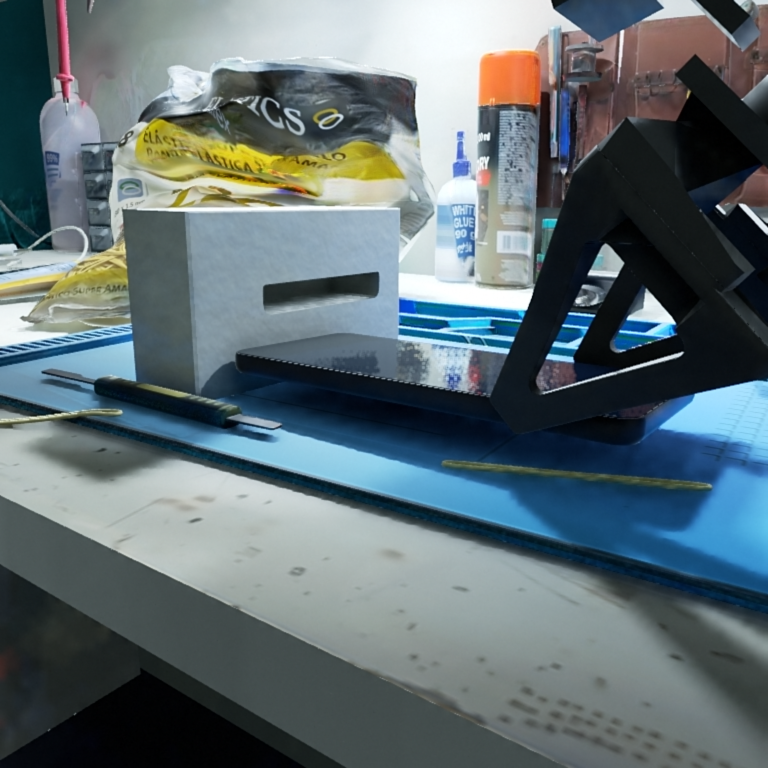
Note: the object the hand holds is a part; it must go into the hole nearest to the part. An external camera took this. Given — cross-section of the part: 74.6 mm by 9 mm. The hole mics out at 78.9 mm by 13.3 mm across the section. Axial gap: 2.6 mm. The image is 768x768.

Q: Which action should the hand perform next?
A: Tilt the part's tail end 3° closer to the camera, pivoting on its leading end. Twist it 2° counterclockwise, as seen from its tail end. Shift the part 0.029 m up in the image and 0.021 m farther from the camera. Then guide it straight in.
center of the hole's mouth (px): (326, 291)
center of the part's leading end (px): (289, 349)
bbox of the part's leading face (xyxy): [233, 333, 337, 367]
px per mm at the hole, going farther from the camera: 1.5
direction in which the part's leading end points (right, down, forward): [-0.81, -0.14, 0.57]
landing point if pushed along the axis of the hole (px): (285, 348)
